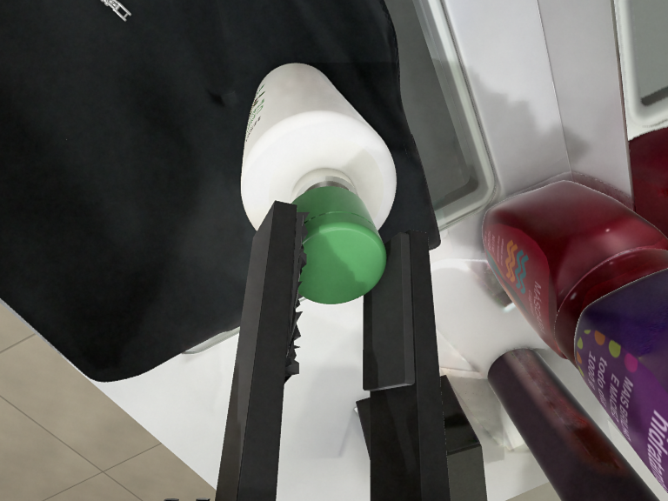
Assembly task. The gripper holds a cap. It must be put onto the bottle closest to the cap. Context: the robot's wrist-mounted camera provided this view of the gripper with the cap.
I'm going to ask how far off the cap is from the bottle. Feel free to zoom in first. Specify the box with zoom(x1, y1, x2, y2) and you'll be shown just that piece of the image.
zoom(250, 130, 400, 280)
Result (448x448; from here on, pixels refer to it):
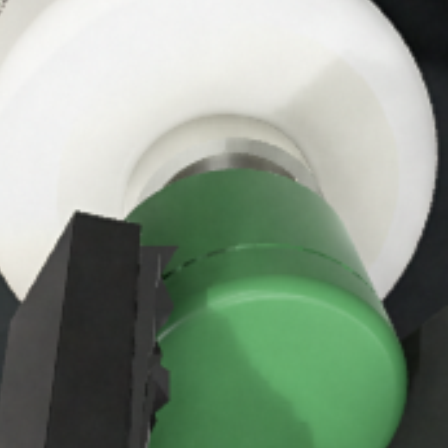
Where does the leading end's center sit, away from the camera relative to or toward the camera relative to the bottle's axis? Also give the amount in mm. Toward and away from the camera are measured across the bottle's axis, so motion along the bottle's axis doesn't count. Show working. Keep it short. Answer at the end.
Leading end at (226, 286), bottle at (230, 233)
Gap along the axis ≈ 14.2 mm
Pushed straight on, it lands at (212, 240)
Its miss has a component of 1.1 px away from the camera
Scale that way ≈ 7.05 px/mm
Offset = 1.1 / 7.05 = 0.2 mm
Answer: Away, 0.2 mm
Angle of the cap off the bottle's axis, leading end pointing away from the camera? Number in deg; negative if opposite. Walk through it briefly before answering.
Leading end at (226, 286)
20 mm back along its center line: (255, 383)
If it were straight, that would be at (251, 365)
The difference has a component of 19.2 px away from the camera
At about 8.02 px/mm, that's 19.2 / 8.02 = 2.4 mm
Its tail end leans asin(2.4 / 20) = 7° that way, so its leading end points toward the camera
Answer: -7
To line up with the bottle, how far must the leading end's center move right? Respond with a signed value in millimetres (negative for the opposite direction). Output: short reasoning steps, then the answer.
Leading end at (226, 286), bottle at (230, 233)
Gap along the axis ≈ 14.2 mm
Pushed straight on, it lands at (212, 240)
Its miss has a component of 19.4 px left
Scale that way ≈ 7.68 px/mm
Offset = 19.4 / 7.68 = 2.5 mm
Answer: 2.5
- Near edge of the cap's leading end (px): (188, 174)
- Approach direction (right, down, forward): [-0.15, -0.47, 0.87]
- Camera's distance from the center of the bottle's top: 17.1 cm
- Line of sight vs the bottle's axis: 24°
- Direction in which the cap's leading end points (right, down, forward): [-0.17, -0.57, 0.80]
